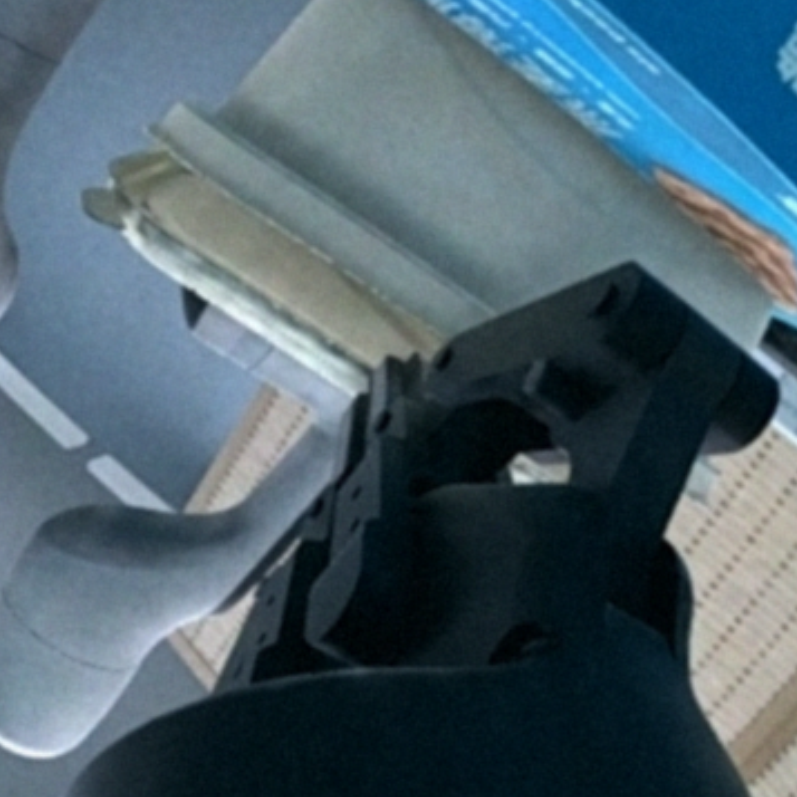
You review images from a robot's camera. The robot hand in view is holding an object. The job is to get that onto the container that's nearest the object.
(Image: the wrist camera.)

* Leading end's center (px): (407, 313)
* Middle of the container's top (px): (432, 301)
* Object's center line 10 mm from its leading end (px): (388, 339)
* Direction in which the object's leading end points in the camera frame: [0.58, -0.77, -0.26]
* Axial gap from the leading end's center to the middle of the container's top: 8.6 mm
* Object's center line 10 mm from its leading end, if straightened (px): (388, 339)
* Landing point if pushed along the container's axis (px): (423, 290)
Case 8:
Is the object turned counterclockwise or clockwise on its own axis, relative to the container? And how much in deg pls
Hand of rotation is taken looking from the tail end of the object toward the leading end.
Counterclockwise, 6°
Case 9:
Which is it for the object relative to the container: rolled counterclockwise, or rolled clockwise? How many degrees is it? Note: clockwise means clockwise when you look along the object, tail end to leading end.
Counterclockwise, 6°
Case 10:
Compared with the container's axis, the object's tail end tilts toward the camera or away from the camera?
Away
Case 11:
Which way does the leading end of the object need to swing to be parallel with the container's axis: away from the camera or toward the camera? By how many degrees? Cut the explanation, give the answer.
Away, 6°
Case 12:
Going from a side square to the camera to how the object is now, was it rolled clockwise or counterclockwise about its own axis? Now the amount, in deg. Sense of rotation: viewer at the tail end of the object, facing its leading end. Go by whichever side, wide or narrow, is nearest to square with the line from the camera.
Clockwise, 11°
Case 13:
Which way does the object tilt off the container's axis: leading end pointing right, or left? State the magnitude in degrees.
Right, 1°
